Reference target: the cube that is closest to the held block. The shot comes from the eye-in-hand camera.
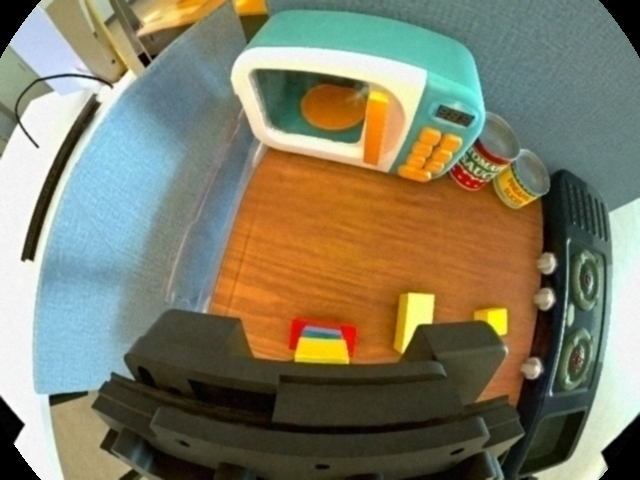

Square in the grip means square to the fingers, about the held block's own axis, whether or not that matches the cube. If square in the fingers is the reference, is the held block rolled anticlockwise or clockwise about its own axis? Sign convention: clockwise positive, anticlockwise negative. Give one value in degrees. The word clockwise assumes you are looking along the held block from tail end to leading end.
1

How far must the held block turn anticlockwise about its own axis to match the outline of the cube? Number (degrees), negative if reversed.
-4

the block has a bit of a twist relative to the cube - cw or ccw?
ccw

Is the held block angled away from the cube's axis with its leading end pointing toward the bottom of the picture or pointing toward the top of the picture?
Up

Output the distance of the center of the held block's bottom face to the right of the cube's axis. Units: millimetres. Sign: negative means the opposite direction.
0.8
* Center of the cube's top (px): (319, 352)
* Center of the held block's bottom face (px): (320, 357)
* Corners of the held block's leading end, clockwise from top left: (298, 336), (345, 339), (341, 376), (297, 374)
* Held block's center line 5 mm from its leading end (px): (320, 360)
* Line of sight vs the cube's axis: 13°
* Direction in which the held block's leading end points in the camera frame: [0.01, 0.02, 1.00]
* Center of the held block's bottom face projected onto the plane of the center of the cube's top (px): (320, 354)
